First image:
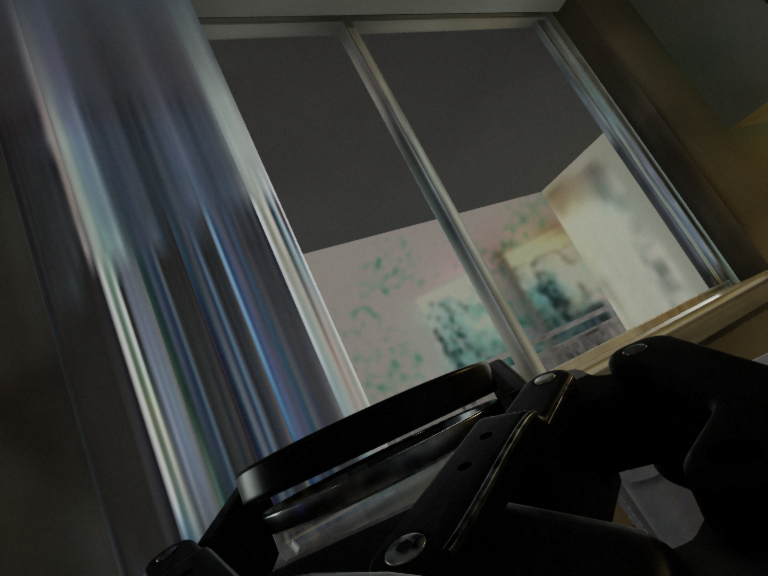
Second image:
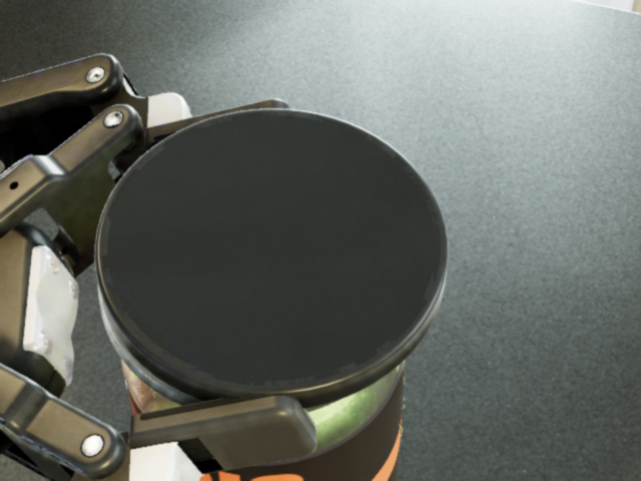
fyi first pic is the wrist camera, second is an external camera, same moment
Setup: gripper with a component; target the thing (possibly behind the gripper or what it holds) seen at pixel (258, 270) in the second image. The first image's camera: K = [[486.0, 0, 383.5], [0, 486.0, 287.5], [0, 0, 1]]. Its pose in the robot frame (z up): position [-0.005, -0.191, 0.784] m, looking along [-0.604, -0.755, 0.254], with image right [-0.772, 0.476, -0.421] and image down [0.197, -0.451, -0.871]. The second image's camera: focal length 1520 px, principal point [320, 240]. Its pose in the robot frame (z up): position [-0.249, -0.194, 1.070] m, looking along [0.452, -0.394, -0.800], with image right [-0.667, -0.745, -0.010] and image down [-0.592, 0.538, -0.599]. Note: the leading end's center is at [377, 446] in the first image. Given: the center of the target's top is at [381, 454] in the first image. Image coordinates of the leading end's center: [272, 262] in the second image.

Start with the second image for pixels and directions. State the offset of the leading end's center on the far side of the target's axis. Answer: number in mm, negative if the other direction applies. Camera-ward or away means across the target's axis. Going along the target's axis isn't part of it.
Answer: 0.4
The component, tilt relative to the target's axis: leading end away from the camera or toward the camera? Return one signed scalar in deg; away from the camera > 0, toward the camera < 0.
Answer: 1
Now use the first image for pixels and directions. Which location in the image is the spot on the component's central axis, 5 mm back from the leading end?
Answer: [371, 430]
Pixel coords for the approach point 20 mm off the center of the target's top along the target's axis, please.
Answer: [353, 391]
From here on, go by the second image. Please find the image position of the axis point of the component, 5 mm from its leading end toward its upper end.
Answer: [271, 249]
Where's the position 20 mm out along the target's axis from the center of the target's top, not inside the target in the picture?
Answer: [254, 219]
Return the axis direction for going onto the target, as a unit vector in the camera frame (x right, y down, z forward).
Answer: [0.01, 0.60, 0.80]
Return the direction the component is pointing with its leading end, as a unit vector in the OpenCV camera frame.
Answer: [-0.01, 0.59, 0.81]
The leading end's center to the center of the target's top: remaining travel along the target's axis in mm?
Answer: 2.5 mm
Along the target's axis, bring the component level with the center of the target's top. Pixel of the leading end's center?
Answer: [272, 268]
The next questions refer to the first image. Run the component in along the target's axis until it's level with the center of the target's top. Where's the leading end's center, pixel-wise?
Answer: [381, 453]
